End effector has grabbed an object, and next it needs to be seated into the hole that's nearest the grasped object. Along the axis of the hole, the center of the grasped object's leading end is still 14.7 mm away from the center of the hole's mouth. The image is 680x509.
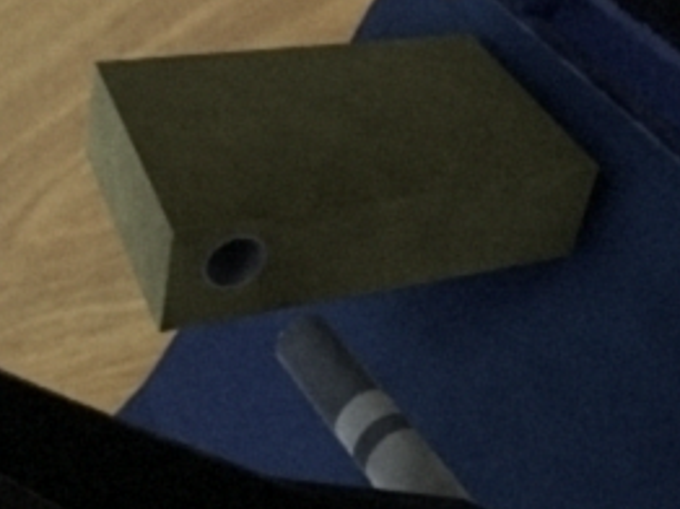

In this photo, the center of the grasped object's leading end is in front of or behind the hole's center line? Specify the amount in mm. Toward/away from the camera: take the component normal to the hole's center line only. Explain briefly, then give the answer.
Leading end at (300, 336), hole at (235, 262)
Gap along the axis ≈ 14.7 mm
Pushed straight in, it lands at (266, 273)
Its miss has a component of 24.8 px away from the viewer
Scale that way ≈ 4.29 px/mm
Offset = 24.8 / 4.29 = 5.8 mm
Final answer: Behind, 5.8 mm
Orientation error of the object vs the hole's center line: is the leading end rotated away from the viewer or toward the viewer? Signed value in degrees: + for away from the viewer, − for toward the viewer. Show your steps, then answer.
Leading end at (300, 336)
20 mm back along its center line: (369, 424)
If it were straight, that would be at (354, 436)
The difference has a component of 1.0 px toward the viewer
At about 4.2 px/mm, that's 1.0 / 4.2 = 0.2 mm
Its tail end leans asin(0.2 / 20) = 1° that way, so its leading end points away from the viewer
Final answer: 1
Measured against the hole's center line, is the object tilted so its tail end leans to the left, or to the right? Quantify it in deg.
Right, 8°
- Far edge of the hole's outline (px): (245, 281)
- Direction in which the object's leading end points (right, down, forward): [-0.54, -0.40, 0.74]
